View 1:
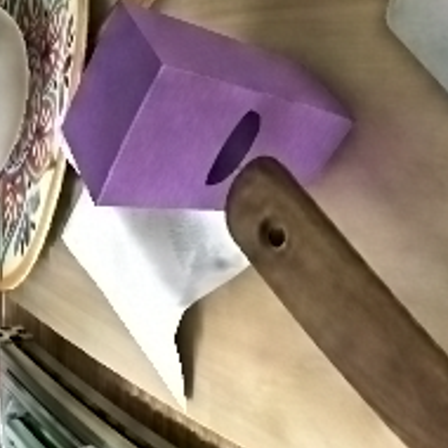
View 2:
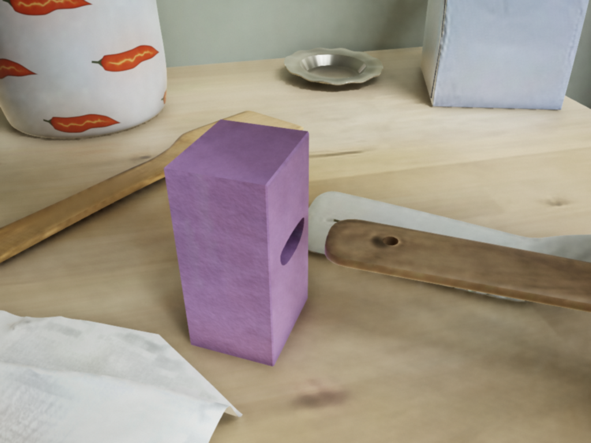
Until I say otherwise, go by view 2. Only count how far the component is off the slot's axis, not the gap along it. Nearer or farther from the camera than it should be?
nearer

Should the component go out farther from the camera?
Yes

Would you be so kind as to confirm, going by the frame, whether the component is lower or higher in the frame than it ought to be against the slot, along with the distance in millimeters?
Higher, 3.9 mm

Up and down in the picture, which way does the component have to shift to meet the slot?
Down

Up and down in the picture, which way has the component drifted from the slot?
Up
